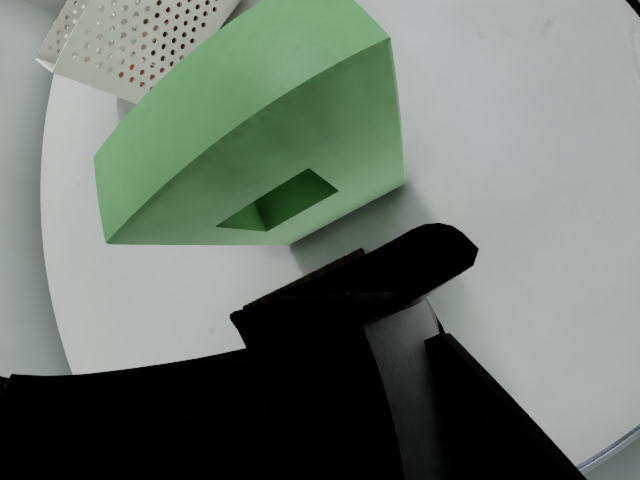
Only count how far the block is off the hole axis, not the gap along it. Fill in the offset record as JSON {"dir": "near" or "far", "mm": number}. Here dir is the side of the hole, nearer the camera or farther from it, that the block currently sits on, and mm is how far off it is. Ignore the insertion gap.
{"dir": "near", "mm": 8.7}

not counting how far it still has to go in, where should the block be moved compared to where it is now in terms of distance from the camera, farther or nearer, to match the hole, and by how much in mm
farther, 8.7 mm
